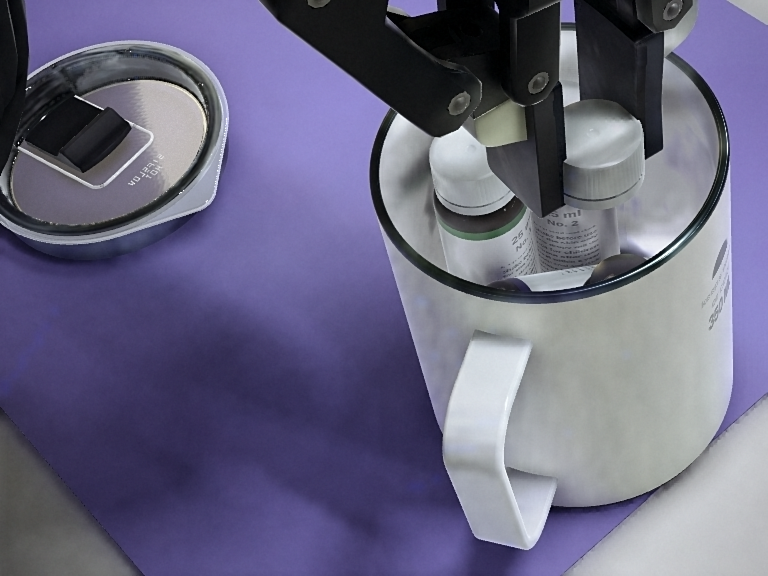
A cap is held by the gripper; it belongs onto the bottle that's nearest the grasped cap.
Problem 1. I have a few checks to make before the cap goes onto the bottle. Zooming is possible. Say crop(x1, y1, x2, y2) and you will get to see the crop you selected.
crop(470, 70, 730, 330)
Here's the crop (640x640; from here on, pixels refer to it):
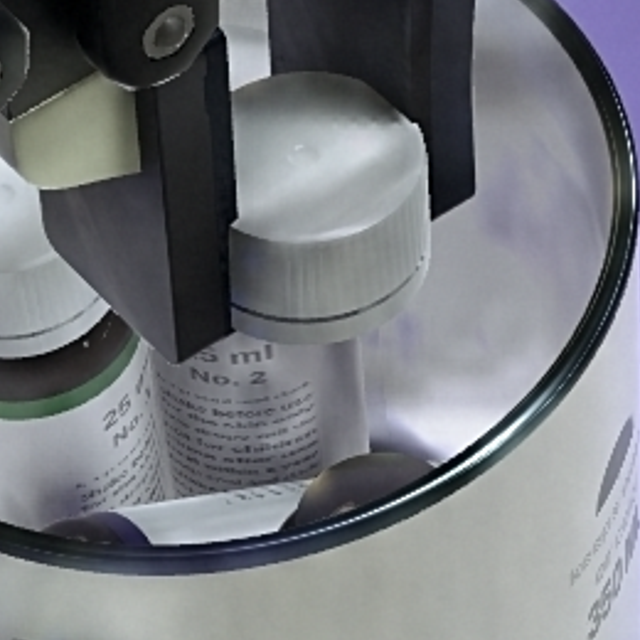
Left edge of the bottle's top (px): (294, 528)
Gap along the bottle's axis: 32.8 mm
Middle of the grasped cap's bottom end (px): (307, 257)
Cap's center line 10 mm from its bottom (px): (305, 180)
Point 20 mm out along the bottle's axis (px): (366, 391)
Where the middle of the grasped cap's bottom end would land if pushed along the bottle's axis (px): (333, 474)
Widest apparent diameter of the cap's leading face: 243 px
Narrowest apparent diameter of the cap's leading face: 177 px
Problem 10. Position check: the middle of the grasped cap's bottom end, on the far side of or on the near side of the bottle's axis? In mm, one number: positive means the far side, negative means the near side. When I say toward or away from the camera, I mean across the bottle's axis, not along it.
5.9
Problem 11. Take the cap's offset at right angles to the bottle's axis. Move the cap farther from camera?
No
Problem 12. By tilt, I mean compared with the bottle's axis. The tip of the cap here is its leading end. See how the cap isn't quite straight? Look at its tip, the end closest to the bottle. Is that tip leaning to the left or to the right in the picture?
Left
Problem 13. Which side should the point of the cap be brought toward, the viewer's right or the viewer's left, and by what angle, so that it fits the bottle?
The viewer's right, 3°
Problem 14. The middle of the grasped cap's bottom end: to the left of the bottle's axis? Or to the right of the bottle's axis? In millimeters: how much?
3.9 mm left
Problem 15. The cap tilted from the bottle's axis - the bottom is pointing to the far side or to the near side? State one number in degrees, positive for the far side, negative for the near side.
-3
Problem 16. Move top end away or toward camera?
toward
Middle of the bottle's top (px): (379, 519)
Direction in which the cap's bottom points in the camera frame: [0.12, 0.62, 0.77]
